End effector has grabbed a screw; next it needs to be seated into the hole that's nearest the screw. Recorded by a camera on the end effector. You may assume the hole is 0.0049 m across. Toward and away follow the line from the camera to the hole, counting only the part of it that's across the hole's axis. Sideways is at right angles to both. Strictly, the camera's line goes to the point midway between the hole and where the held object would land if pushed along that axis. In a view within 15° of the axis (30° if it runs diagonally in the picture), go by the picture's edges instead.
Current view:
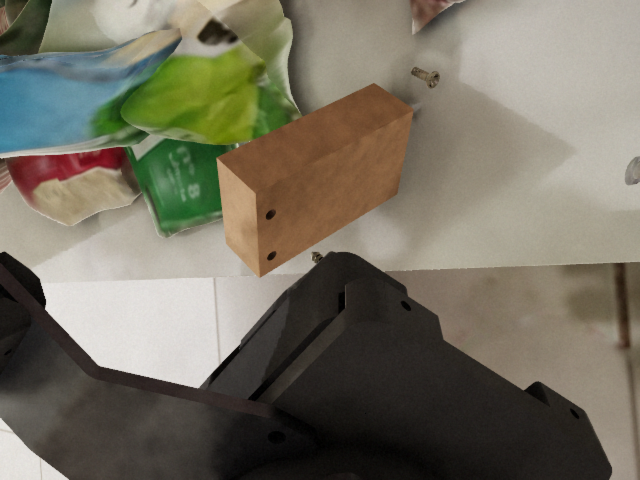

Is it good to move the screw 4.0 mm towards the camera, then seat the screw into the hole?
Not yet. Swing the screw's tail end 3.4° towards the camera, pivoting on its leading end. Then make that move, and slide it straight in.
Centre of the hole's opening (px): (270,214)
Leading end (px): (312,253)
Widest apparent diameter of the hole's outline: 13 px
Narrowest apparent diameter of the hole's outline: 7 px
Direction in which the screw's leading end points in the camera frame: [-0.68, -0.59, 0.43]
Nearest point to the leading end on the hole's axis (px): (308,249)
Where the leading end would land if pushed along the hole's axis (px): (274,218)
